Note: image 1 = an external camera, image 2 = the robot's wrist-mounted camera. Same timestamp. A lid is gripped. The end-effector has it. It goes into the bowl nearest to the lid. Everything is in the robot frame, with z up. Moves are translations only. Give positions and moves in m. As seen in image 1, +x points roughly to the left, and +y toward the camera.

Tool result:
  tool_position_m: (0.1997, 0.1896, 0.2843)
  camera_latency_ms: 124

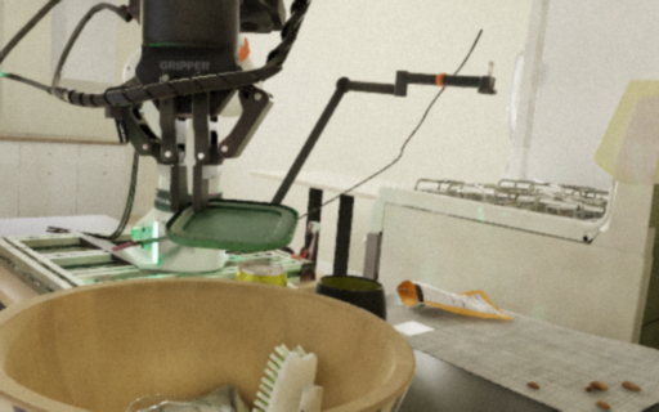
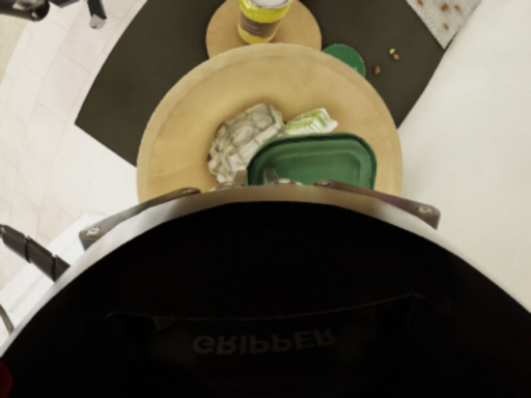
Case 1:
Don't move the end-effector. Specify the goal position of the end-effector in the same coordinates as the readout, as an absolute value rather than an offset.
(0.1997, 0.1896, 0.2843)
